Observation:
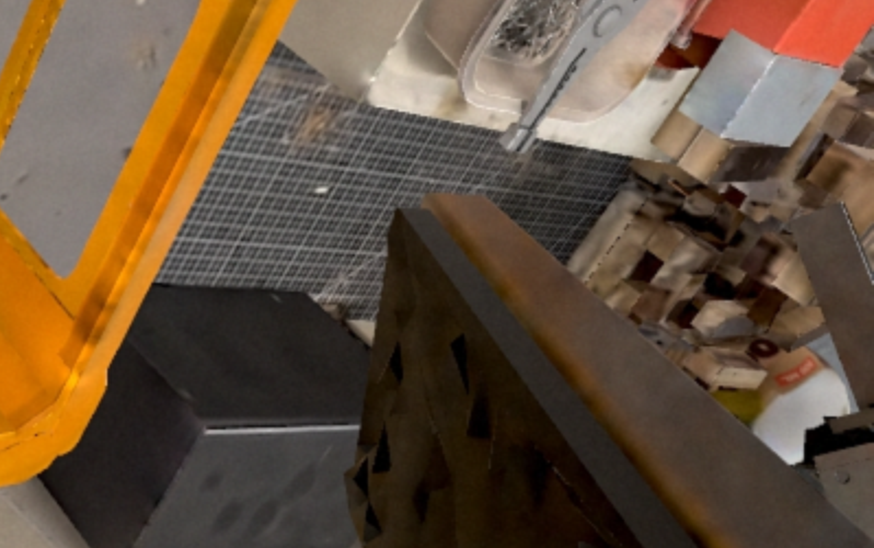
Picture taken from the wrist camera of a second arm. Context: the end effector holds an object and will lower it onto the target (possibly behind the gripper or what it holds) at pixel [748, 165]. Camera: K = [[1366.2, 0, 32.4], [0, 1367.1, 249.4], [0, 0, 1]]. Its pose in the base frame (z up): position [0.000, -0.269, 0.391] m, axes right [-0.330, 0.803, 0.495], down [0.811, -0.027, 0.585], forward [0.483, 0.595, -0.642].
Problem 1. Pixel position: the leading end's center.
(810, 209)
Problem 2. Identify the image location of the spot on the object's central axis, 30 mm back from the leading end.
(867, 246)
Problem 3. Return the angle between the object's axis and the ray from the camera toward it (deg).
72°
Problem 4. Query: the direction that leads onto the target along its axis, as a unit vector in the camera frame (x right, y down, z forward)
[-0.50, -0.58, 0.64]
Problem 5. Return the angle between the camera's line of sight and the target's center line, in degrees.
68°
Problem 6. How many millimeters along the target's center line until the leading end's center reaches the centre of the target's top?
35.0 mm
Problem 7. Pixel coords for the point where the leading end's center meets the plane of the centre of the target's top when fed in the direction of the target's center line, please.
(748, 168)
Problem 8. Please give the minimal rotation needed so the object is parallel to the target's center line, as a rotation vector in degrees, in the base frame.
[1, 0, 0]
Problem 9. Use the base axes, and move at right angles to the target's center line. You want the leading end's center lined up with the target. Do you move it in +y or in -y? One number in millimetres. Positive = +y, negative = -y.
-1.8
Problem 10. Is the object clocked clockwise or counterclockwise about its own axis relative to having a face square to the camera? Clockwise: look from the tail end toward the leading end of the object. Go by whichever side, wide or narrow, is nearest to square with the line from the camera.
counterclockwise
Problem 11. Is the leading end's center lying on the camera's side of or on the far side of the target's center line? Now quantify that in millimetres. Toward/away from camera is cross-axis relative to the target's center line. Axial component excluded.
Can't tell exactly from this view: probably between 7.0 mm to the camera's side and 5.0 mm to the far side. I'd look again from closer, or from another side.
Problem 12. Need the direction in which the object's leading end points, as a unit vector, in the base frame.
[0.00, -0.02, -1.00]
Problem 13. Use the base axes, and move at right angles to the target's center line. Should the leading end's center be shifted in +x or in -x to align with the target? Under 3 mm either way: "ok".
ok
